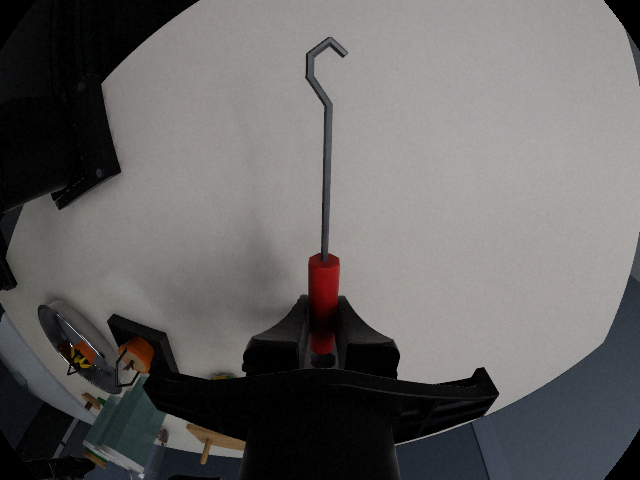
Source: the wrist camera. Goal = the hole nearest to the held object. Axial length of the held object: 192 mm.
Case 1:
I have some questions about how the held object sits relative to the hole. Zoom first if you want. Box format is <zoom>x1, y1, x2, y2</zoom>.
<zoom>260, 270, 380, 390</zoom>
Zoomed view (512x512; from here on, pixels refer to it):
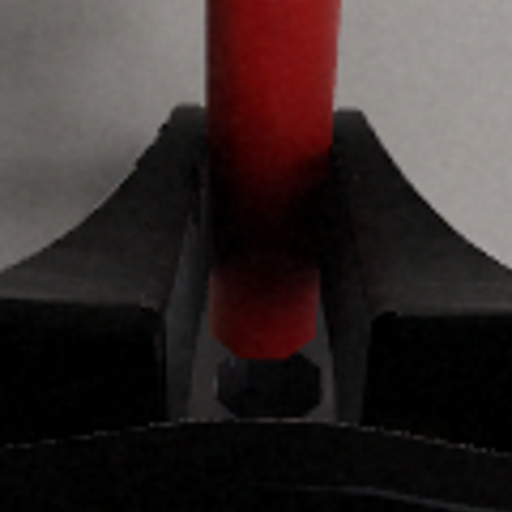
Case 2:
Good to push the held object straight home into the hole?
Not yet. Move the held object 1.9 mm to the right and 2.7 mm further from the camera. Then guide it straight in.
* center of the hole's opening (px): (268, 383)
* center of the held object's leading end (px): (262, 322)
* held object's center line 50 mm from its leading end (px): (270, 99)
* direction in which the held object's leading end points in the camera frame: [-0.02, 0.90, 0.44]
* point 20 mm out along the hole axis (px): (273, 314)
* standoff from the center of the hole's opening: 20.4 mm
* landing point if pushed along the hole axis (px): (257, 394)
